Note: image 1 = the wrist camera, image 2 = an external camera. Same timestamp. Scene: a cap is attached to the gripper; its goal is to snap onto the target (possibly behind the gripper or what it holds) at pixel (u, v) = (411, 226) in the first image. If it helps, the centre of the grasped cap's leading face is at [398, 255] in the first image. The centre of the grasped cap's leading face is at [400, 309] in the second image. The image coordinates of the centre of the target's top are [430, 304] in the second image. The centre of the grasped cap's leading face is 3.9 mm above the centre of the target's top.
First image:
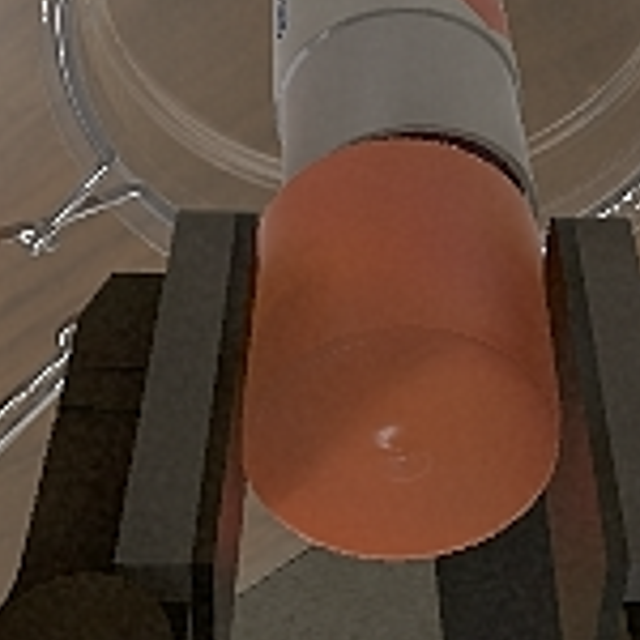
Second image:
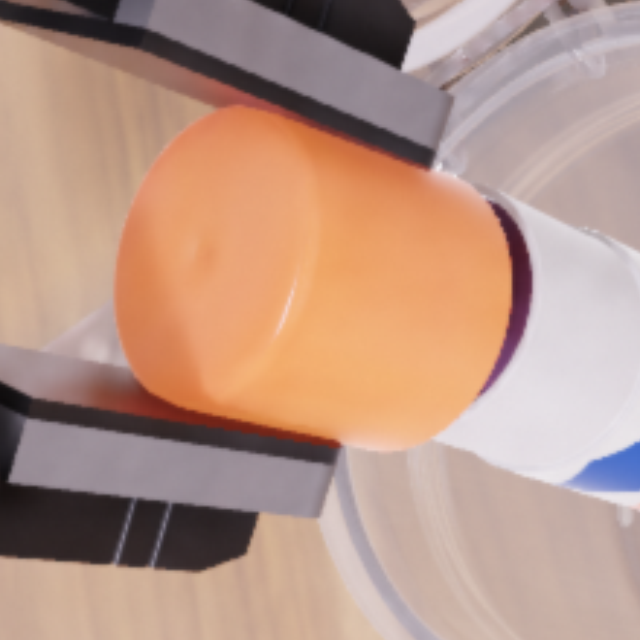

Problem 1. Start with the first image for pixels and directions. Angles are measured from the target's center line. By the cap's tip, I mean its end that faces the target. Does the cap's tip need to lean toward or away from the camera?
It needs to lean toward the camera.

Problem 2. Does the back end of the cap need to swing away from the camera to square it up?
Yes

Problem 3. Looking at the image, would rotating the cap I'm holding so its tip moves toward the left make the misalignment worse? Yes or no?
No

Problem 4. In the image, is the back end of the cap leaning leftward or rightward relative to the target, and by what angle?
Leftward, 3°

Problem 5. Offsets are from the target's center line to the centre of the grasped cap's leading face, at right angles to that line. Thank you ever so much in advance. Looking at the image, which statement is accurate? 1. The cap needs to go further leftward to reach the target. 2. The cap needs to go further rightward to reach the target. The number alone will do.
2

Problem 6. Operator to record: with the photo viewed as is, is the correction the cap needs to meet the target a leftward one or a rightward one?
Rightward
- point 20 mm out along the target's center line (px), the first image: [429, 381]
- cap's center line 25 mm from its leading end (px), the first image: [401, 453]
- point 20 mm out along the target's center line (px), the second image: [291, 248]
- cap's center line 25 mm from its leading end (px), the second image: [199, 252]
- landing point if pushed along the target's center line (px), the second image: [425, 319]
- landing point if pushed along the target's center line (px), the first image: [395, 227]
